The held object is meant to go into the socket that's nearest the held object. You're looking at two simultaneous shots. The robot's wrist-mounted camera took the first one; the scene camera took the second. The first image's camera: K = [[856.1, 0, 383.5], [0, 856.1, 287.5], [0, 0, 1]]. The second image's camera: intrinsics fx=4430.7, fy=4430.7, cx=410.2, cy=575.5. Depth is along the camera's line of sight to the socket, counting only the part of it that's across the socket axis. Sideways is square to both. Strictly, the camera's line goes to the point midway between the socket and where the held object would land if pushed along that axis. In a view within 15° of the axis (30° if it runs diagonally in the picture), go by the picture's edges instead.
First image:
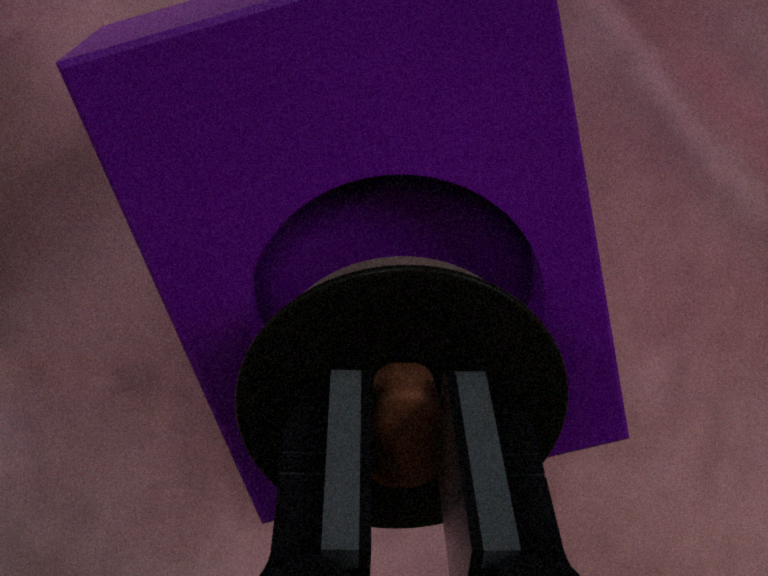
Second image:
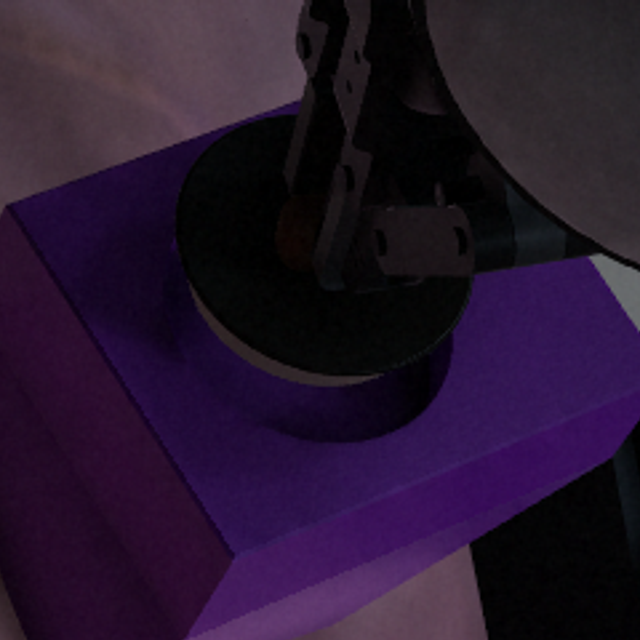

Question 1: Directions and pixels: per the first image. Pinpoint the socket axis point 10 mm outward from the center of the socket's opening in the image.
(399, 340)

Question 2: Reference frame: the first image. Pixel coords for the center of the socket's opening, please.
(397, 315)

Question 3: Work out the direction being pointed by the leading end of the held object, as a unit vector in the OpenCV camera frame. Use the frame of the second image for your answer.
[-0.27, 0.48, 0.84]

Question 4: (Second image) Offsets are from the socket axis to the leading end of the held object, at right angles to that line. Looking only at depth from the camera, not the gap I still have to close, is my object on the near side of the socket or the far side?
It's on the near side.

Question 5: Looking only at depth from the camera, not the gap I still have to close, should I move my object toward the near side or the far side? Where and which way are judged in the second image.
Toward the far side.

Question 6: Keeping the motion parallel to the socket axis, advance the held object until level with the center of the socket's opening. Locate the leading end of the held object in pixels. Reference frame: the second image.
(289, 312)

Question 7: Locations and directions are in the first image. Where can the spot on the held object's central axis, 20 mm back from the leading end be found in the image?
(404, 435)

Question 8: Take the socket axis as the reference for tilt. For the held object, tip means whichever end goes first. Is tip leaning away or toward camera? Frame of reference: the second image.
away

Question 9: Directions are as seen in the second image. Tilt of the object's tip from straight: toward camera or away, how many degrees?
Away, 2°

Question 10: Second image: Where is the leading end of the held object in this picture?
(309, 278)

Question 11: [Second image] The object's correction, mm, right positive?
3.3 mm

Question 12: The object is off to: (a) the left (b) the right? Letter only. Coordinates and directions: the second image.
a

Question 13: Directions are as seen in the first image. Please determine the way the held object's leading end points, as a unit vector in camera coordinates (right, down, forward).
[-0.03, -0.52, 0.85]

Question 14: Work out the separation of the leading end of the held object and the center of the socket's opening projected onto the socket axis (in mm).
12.5 mm

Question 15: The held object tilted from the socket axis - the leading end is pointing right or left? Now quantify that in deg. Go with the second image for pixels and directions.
Right, 3°

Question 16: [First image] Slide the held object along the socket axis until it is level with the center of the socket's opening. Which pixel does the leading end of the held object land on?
(395, 333)

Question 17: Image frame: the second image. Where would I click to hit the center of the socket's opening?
(309, 311)

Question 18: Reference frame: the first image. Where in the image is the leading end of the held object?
(399, 366)

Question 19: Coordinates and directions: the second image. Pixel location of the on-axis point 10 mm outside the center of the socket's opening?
(325, 284)

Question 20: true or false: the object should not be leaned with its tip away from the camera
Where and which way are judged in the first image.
false

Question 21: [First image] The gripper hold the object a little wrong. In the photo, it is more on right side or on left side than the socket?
Left side

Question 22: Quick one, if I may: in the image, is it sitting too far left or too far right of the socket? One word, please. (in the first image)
left

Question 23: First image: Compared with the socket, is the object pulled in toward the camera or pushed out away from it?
Pushed out
